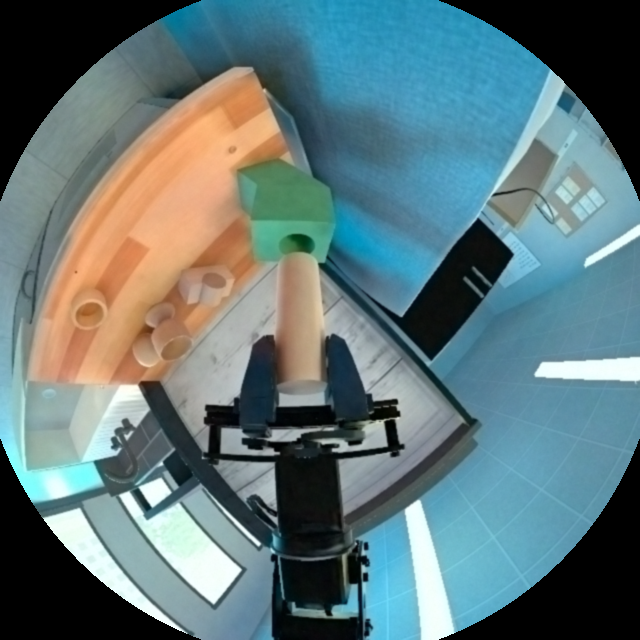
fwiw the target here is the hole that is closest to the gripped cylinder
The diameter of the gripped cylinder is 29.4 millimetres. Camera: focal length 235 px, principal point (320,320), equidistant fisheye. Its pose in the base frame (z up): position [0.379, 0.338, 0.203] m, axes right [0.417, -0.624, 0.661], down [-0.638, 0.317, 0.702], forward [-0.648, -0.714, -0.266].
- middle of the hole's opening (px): (296,246)
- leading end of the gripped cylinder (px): (298,266)
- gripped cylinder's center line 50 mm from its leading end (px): (299,325)
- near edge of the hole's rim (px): (296,233)
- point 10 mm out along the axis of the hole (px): (297,255)
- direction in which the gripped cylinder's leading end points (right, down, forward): [-0.08, -0.84, 0.54]
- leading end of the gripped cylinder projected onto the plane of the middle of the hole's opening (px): (297,239)
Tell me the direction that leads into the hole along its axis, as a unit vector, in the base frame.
[0.30, -0.53, -0.79]
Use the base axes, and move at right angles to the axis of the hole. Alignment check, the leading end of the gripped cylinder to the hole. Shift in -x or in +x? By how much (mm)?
-x, 7.4 mm
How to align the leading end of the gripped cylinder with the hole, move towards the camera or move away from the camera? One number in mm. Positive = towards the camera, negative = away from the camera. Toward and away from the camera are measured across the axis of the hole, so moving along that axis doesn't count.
-8.2
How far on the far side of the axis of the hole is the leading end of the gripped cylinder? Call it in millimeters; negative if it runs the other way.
-8.2
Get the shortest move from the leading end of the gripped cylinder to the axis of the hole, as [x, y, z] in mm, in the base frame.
[-7.4, -3.6, -0.5]
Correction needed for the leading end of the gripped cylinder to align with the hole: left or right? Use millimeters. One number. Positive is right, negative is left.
-0.6
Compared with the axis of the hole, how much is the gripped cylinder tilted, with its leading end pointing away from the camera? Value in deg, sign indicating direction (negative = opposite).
9
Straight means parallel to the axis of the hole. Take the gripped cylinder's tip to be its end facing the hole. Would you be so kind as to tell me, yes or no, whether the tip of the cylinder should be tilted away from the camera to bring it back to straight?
No
